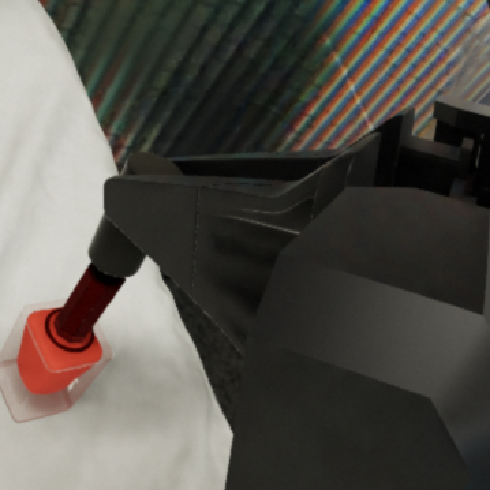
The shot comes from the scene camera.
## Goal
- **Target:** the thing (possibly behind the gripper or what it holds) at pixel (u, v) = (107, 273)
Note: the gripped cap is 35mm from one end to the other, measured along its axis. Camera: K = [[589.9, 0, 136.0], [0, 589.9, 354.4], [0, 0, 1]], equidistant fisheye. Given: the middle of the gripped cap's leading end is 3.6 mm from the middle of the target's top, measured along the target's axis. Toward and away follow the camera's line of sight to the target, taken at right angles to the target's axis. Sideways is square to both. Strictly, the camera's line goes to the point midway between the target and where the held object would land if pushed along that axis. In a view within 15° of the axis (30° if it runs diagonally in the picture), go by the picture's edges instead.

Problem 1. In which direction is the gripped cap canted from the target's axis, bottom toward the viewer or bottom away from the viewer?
toward
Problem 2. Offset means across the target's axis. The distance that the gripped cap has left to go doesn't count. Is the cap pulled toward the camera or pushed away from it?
pushed
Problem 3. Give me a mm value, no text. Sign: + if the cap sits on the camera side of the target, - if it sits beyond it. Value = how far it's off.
-3
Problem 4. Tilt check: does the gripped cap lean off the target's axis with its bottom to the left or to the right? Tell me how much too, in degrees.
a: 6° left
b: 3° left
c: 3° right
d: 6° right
d
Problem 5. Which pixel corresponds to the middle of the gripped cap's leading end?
(113, 258)
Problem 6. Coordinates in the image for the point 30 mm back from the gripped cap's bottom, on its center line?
(150, 181)
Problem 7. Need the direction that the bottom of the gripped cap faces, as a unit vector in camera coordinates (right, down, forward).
[-0.36, 0.60, 0.71]
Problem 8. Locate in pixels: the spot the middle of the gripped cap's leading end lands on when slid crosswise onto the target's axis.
(111, 266)
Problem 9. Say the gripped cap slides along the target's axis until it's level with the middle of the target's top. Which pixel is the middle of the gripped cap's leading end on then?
(108, 265)
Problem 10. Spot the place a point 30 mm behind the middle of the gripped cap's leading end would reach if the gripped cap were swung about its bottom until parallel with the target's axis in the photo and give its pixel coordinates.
(159, 190)
